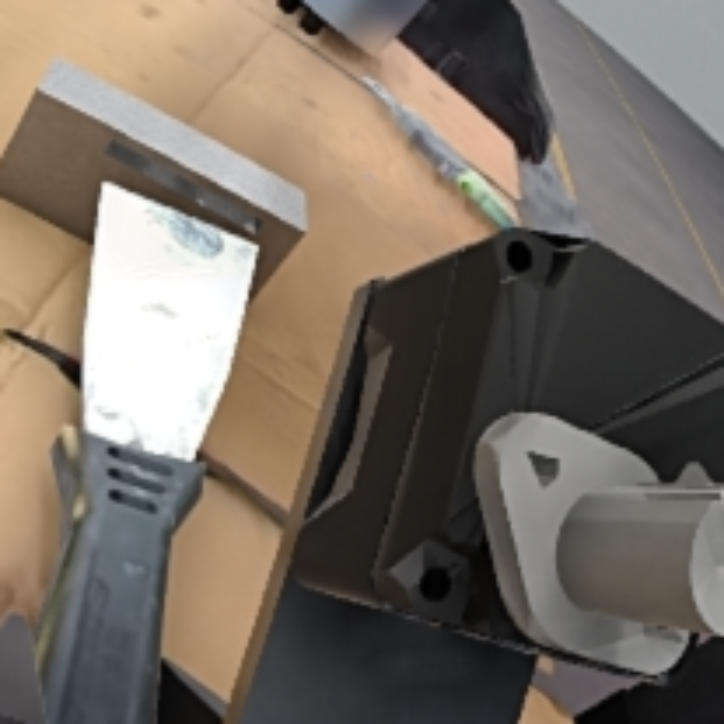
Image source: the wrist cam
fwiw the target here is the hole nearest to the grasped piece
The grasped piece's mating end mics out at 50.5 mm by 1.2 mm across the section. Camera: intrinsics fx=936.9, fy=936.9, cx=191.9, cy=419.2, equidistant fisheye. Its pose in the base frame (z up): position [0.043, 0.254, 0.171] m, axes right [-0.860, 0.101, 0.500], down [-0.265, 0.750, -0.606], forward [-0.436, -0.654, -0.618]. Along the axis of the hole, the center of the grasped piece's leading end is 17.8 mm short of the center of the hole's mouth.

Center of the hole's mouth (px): [185, 187]
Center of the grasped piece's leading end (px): [181, 214]
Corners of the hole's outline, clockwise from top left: [111, 139], [263, 221], [254, 234], [103, 153]
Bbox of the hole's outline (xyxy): [103, 139, 263, 234]
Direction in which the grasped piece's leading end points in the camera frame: [0.11, -0.74, 0.67]
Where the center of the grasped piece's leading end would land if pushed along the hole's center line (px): [186, 185]
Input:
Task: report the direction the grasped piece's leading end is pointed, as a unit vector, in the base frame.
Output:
[-0.19, -0.98, 0.09]
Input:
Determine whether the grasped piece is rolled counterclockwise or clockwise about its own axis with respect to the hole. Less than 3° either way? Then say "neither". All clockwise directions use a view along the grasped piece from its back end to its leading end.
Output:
Counterclockwise
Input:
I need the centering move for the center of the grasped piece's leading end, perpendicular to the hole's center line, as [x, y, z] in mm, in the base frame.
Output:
[0.2, 0.0, -0.7]
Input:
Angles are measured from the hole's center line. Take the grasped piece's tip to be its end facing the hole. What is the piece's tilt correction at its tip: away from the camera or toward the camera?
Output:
The tip needs 5° away from the camera.
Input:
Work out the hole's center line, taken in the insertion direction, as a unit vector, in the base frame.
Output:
[-0.21, -0.98, 0.00]
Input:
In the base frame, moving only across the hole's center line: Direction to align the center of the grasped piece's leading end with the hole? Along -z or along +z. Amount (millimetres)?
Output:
-z, 0.7 mm
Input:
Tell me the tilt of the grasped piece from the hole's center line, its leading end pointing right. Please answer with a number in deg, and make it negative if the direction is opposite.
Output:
1
